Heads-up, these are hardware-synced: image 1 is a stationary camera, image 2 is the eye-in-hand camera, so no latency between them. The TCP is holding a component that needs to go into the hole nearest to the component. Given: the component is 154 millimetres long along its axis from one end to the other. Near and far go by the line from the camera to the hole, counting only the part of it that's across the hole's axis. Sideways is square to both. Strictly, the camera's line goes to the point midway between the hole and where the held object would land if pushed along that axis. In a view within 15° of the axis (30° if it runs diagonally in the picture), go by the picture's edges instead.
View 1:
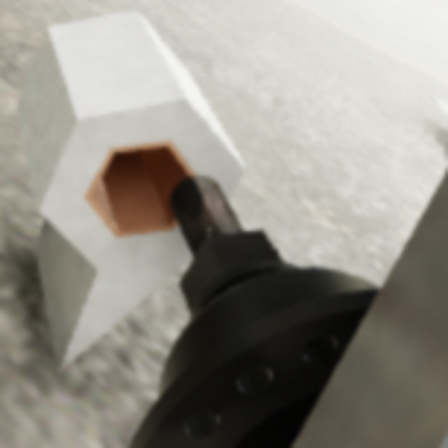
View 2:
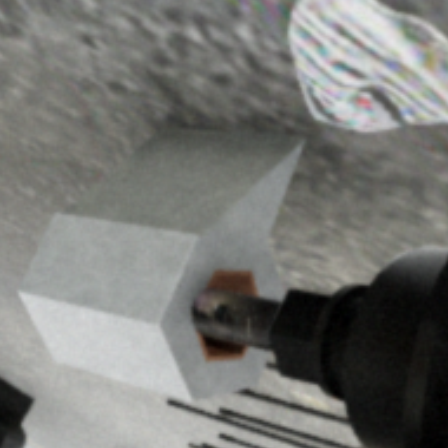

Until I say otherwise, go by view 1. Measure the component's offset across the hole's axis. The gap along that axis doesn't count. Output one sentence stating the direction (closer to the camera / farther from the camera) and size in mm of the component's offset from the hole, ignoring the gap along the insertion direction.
The component is 3 mm farther from the camera.
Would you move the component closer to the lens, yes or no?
Yes
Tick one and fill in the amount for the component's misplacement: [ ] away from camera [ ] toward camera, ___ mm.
Away from camera, 3 mm
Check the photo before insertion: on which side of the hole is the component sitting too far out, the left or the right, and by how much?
The right, 6 mm
